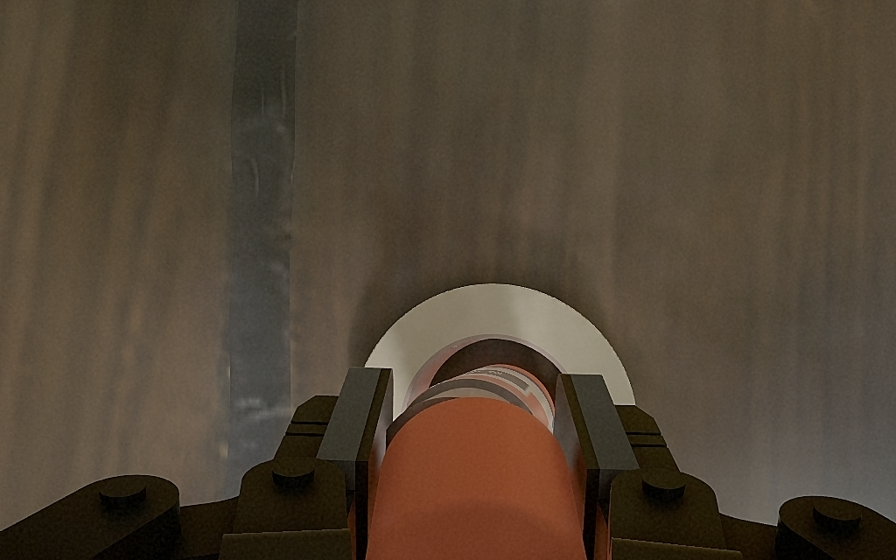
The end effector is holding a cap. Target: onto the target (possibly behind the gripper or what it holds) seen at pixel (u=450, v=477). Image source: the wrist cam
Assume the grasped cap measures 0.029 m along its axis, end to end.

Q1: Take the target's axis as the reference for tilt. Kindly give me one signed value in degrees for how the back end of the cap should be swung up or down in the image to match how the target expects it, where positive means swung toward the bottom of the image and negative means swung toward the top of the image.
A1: -19°
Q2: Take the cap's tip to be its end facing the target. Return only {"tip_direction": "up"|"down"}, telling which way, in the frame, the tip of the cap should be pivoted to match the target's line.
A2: {"tip_direction": "down"}
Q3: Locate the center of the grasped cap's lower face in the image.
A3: x=474, y=485
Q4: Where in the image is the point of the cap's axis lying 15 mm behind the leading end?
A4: x=475, y=540
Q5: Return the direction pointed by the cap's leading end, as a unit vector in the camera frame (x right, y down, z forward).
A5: [0.02, -0.27, 0.96]
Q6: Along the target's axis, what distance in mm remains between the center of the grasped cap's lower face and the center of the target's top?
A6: Can't tell exactly when looking along the axis: probably 0 to 16 mm. A side view would help.
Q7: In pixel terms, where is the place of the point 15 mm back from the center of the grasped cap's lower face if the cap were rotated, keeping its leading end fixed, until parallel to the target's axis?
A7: x=462, y=503
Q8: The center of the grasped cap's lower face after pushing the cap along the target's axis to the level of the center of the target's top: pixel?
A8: x=478, y=478
